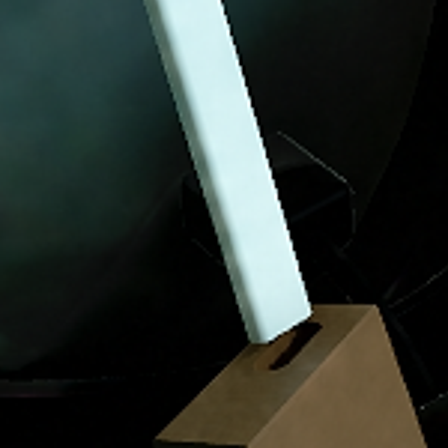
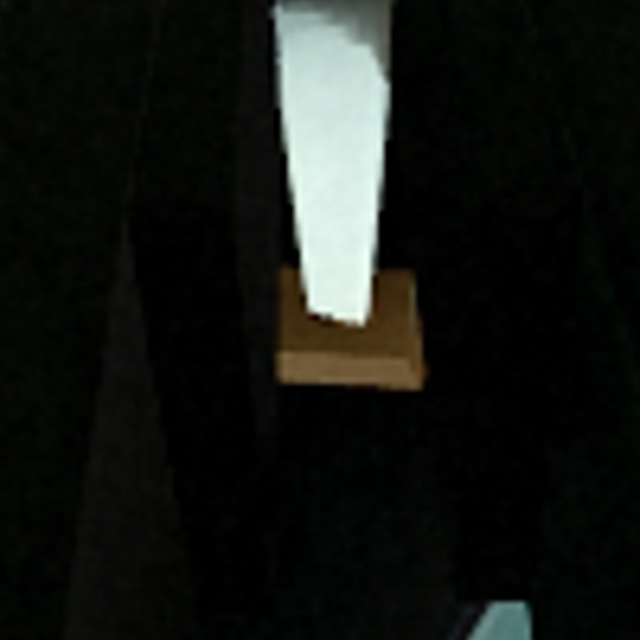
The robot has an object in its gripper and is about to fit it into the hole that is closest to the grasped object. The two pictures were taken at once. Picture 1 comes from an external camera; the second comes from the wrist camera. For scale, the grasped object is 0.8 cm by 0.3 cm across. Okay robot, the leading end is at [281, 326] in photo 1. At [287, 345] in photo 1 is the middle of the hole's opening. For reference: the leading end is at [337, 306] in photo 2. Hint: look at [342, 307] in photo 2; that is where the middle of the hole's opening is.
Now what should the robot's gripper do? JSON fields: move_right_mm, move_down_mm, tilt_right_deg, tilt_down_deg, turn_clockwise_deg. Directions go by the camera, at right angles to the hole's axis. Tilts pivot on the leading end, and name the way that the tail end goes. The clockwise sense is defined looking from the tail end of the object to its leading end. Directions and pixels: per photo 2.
{"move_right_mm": 0.3, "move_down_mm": -0.4, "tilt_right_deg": -7, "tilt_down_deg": 0, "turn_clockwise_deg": -11}
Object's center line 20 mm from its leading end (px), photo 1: [228, 152]
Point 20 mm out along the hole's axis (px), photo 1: [224, 184]
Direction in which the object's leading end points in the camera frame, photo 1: [0.20, 0.90, 0.38]
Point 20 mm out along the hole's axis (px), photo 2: [321, 275]
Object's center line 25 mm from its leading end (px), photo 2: [336, 262]
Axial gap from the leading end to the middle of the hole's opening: 2.7 mm
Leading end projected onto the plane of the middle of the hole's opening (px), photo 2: [340, 310]
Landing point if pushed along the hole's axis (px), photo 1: [289, 347]
